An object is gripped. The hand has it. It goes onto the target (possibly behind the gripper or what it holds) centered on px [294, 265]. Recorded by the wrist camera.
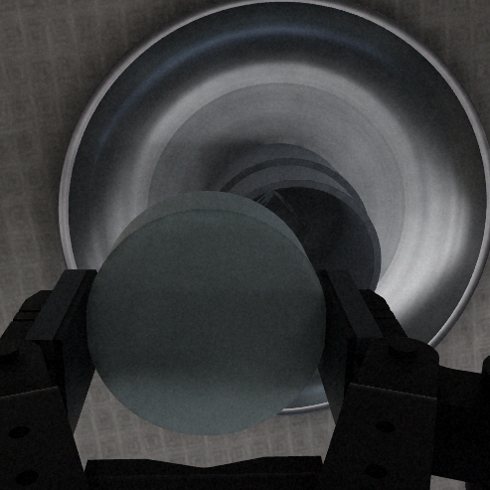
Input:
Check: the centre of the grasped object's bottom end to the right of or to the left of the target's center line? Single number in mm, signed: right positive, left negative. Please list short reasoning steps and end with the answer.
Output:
Leading end at [208, 294], target at [294, 265]
Gap along the axis ≈ 8.7 mm
Pushed straight on, it lands at [208, 282]
Its miss has a component of 87.7 px left
Scale that way ≈ 3.89 px/mm
Offset = 87.7 / 3.89 = 22.5 mm
Answer: -22.5
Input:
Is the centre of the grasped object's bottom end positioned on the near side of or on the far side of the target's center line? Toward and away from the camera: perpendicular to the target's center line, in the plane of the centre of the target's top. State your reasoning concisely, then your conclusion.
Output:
Leading end at [208, 294], target at [294, 265]
Gap along the axis ≈ 8.7 mm
Pushed straight on, it lands at [208, 282]
Its miss has a component of 3.6 px to the far side
Scale that way ≈ 3.68 px/mm
Offset = 3.6 / 3.68 = 1.0 mm
Answer: far side
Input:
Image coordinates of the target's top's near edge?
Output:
[283, 179]
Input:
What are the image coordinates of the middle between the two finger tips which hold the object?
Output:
[208, 314]
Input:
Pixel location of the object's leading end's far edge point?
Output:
[224, 389]
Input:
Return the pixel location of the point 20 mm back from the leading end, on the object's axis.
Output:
[207, 325]
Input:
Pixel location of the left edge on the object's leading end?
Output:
[103, 311]
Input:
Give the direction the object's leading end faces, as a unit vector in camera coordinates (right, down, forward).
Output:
[-0.05, -0.24, 0.97]
